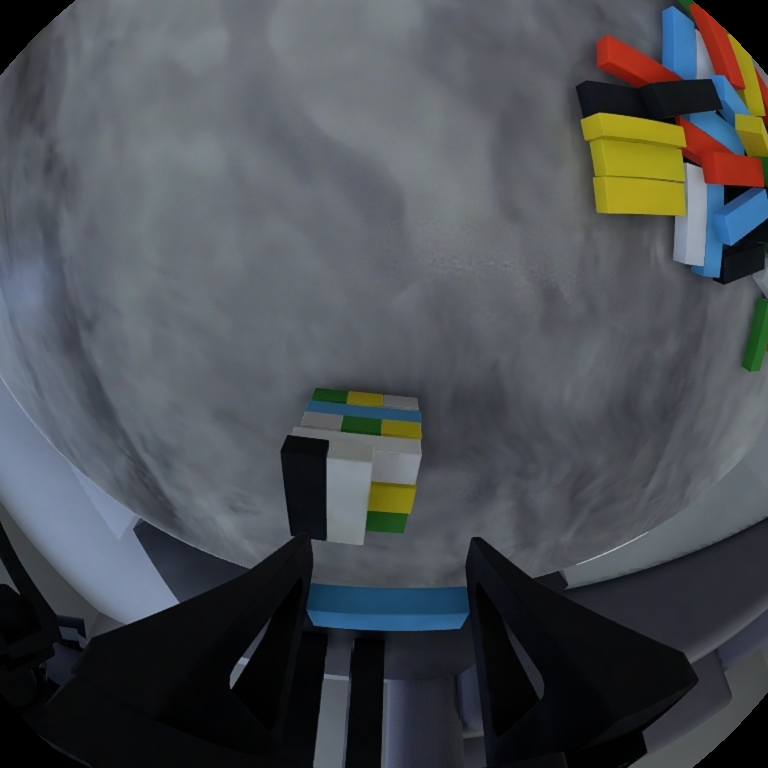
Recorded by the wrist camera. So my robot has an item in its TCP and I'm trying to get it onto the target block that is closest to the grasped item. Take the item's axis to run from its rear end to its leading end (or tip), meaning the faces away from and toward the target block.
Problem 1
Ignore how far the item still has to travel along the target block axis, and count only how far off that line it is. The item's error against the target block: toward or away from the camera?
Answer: Away
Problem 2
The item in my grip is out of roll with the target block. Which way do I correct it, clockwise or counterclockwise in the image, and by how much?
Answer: Clockwise, by 4°.
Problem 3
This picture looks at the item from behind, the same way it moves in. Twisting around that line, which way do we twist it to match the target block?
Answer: Clockwise.
